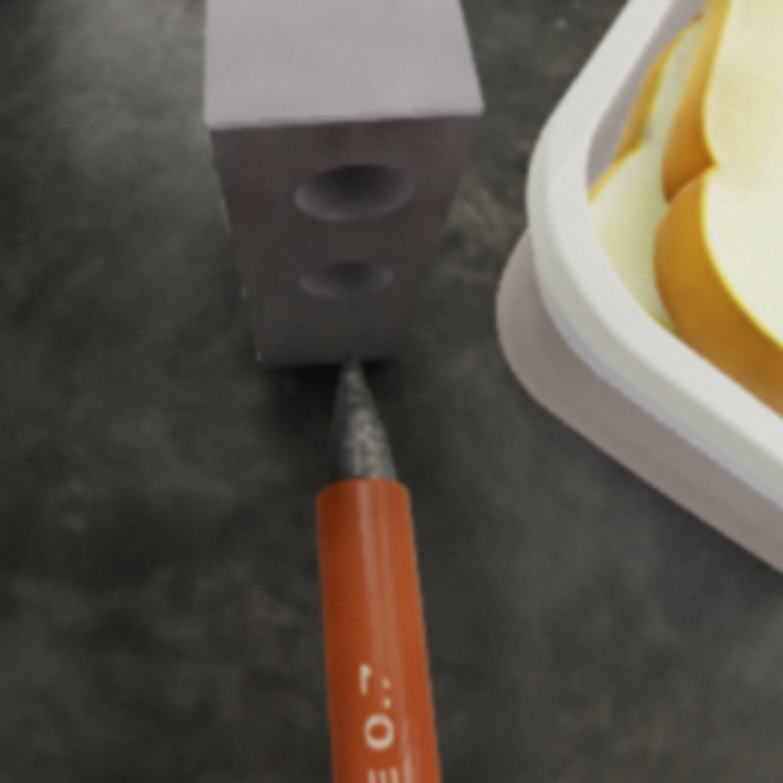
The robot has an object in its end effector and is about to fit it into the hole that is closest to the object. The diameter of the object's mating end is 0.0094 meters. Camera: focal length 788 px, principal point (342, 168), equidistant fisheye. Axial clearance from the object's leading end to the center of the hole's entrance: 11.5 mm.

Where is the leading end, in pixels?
(350, 353)
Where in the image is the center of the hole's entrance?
(346, 280)
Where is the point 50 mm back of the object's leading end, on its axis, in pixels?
(380, 701)
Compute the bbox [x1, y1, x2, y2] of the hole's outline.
[299, 261, 393, 297]
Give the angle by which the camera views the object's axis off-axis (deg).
58°
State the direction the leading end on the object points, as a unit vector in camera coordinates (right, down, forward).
[-0.07, -0.70, 0.71]
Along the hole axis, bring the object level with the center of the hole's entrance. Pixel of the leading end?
(342, 281)
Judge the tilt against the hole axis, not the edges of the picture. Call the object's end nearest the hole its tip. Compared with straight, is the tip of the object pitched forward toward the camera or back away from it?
The tip is pitched back away from the camera.
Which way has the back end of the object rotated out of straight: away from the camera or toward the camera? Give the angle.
Toward the camera, 16°
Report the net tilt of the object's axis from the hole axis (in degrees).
16°
